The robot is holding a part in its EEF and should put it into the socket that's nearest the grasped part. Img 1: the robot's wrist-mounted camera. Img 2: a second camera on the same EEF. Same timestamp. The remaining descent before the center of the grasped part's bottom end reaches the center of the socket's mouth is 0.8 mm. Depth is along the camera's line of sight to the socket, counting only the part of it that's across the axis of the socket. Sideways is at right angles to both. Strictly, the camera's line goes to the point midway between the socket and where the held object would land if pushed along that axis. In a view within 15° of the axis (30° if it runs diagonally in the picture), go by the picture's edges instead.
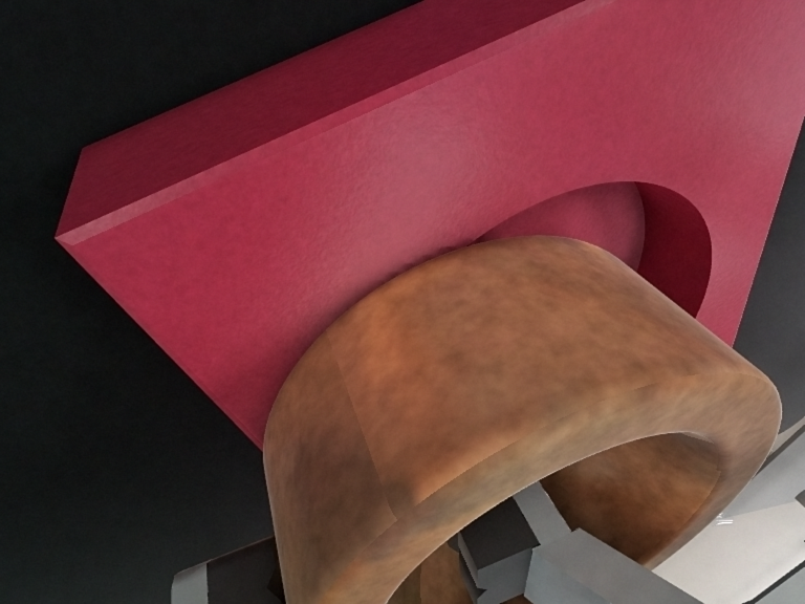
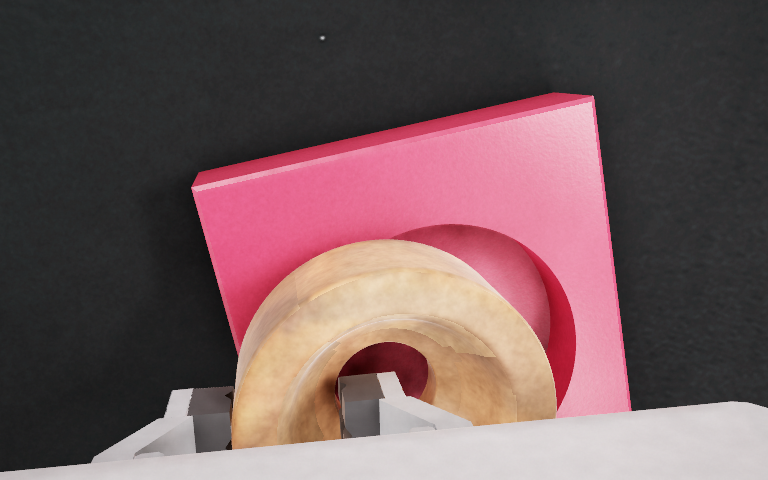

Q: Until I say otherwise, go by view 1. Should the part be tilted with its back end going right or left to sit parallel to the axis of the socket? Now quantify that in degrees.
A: right, 1 deg
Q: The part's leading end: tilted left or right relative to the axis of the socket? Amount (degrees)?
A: right, 1 deg
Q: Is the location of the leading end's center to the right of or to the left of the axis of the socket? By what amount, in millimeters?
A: left, 18 mm
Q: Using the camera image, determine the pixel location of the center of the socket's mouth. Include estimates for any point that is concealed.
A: x=546, y=365
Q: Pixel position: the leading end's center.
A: x=466, y=407
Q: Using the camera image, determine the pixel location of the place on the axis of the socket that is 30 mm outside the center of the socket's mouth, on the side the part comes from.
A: x=655, y=494
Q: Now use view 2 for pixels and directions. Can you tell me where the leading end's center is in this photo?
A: x=380, y=375
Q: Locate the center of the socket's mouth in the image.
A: x=444, y=361
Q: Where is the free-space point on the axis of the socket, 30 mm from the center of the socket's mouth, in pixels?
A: x=476, y=410
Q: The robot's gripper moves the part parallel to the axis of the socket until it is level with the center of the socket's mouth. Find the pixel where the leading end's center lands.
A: x=380, y=373
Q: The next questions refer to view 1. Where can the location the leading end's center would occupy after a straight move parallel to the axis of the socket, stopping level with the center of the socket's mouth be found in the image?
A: x=464, y=404
